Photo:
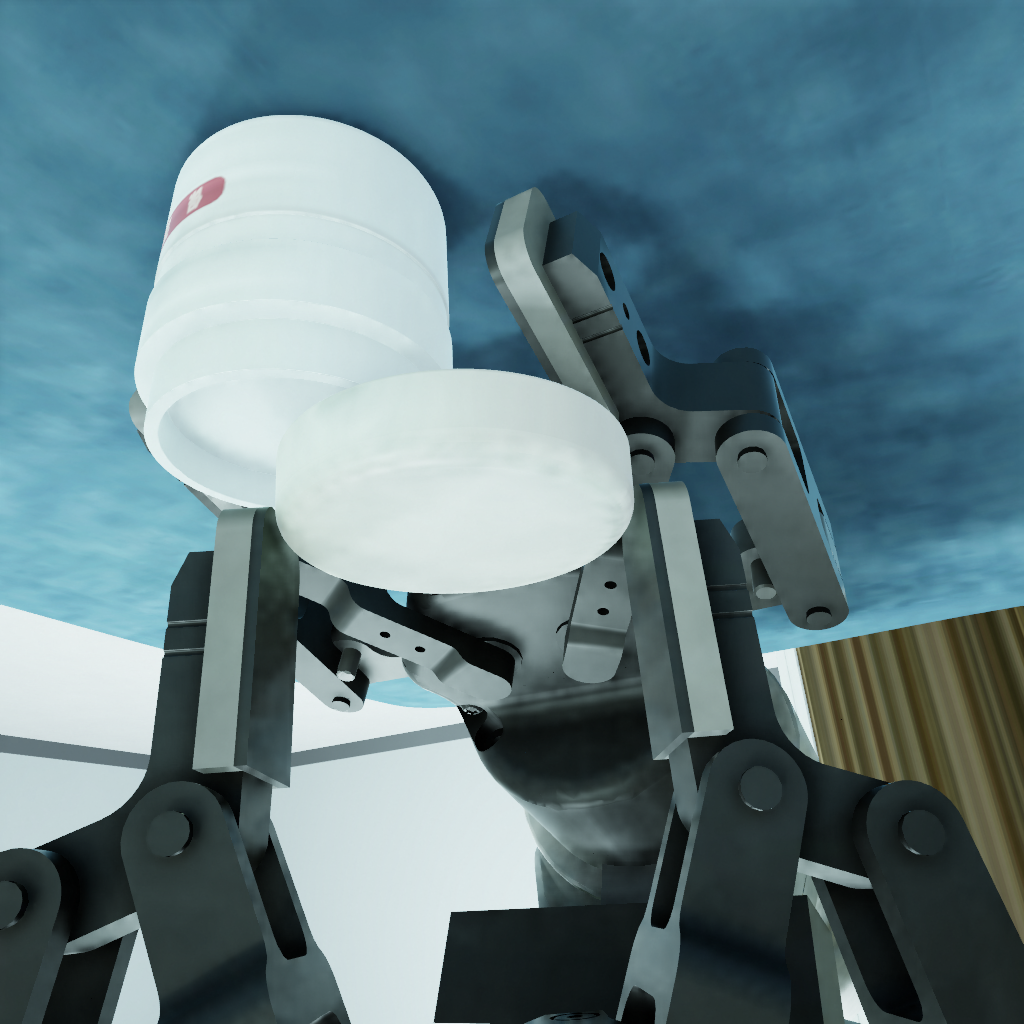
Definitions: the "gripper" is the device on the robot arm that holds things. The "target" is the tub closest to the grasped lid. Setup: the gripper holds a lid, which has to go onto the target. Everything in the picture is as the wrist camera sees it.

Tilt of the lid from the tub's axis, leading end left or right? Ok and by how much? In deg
Left, 1 degree
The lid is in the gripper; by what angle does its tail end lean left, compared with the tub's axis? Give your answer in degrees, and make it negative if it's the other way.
-1
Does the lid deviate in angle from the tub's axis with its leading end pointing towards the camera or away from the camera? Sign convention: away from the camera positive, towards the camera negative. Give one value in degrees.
-1
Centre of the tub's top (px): [296, 453]
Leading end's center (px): [456, 468]
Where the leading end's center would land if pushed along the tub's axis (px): [455, 458]
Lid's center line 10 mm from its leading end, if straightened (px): [457, 524]
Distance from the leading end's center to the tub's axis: 25.0 mm
